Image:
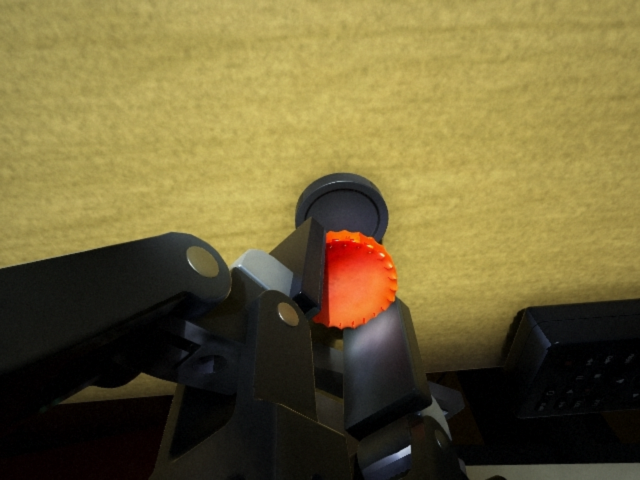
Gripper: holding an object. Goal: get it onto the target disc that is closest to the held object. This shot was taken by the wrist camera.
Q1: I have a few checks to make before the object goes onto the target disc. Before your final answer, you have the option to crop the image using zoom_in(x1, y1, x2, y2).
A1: zoom_in(240, 90, 490, 340)
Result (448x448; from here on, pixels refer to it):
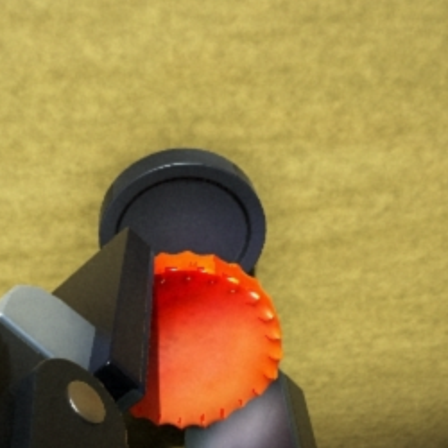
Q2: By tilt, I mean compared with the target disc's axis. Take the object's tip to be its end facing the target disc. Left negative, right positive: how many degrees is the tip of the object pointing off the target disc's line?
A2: 5.7°
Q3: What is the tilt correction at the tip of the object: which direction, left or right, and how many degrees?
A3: Left, 5.7°
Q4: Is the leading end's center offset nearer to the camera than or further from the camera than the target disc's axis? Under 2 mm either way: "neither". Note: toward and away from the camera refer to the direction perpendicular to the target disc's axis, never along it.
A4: Further
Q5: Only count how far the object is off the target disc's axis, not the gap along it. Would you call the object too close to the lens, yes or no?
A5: No
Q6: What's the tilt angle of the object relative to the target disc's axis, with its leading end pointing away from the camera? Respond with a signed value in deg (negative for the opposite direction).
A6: 8.1
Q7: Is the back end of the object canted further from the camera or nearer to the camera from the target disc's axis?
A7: Nearer
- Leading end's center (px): (184, 333)
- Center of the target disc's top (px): (183, 239)
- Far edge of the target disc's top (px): (194, 304)
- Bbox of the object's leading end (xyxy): [91, 249, 278, 406]
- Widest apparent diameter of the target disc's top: 170 px
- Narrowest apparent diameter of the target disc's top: 141 px
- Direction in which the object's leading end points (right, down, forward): [0.06, -0.47, 0.88]
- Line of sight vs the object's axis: 33.2°
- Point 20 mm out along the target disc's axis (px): (196, 303)
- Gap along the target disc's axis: 19.8 mm
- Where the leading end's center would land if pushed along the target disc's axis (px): (173, 267)
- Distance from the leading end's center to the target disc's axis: 6.6 mm
